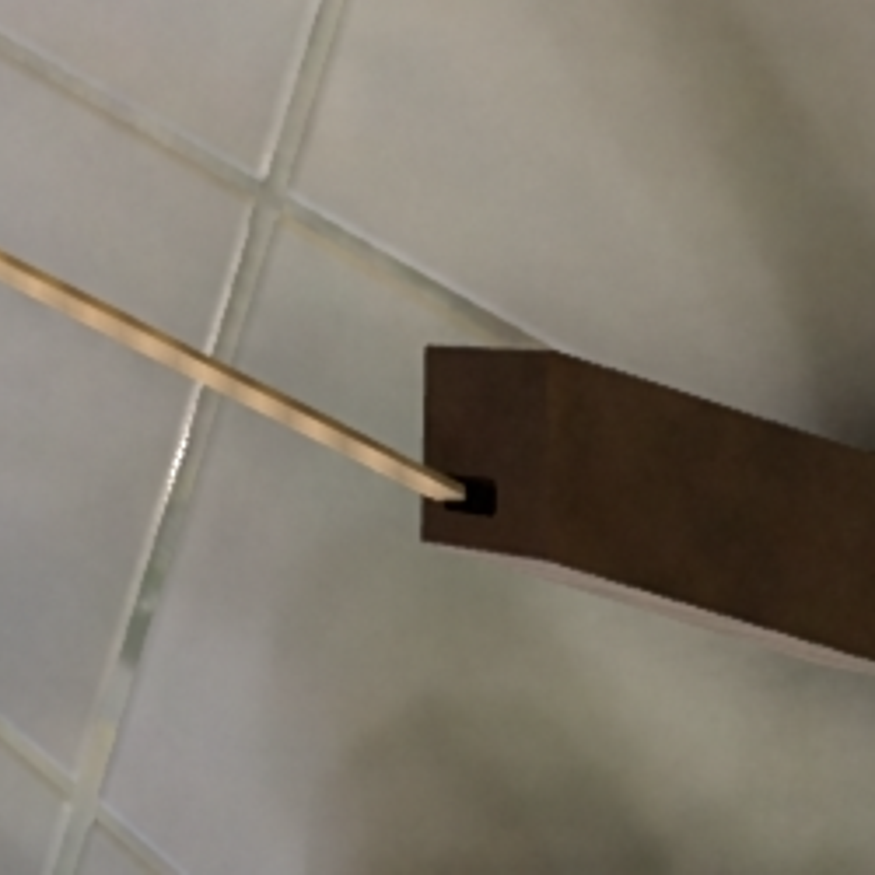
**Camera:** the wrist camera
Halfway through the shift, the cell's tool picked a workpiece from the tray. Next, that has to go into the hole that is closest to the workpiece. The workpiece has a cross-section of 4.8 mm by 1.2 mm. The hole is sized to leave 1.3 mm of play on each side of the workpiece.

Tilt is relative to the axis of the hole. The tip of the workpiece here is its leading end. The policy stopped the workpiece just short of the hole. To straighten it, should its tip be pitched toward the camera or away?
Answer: Its tip should be pitched toward the camera.
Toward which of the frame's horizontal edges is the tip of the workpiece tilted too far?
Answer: Toward the bottom edge
